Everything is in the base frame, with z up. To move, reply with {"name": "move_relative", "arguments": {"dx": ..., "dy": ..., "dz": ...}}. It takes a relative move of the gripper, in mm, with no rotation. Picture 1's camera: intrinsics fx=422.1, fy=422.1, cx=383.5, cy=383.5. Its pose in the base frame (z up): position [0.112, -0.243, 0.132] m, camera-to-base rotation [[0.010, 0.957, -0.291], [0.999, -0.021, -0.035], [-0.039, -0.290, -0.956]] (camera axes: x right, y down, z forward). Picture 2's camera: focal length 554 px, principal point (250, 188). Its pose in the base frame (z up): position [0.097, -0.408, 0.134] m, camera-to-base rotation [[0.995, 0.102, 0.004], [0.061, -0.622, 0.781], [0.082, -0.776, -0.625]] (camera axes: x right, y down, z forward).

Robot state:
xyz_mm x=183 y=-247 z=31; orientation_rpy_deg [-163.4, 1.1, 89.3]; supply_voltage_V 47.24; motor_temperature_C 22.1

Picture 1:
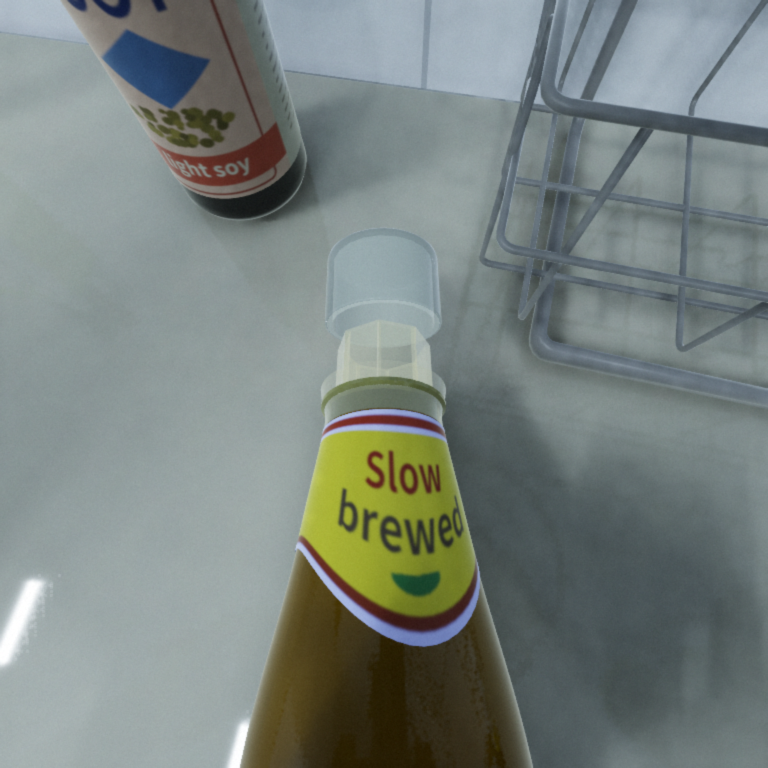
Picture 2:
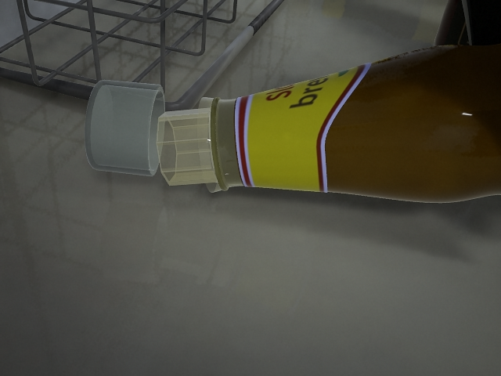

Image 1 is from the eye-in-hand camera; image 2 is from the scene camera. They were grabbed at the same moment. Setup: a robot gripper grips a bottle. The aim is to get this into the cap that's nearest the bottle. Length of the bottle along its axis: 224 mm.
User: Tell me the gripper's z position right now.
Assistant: 31 mm
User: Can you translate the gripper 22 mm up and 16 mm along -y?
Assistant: {"name": "move_relative", "arguments": {"dx": 0, "dy": -16, "dz": 22}}
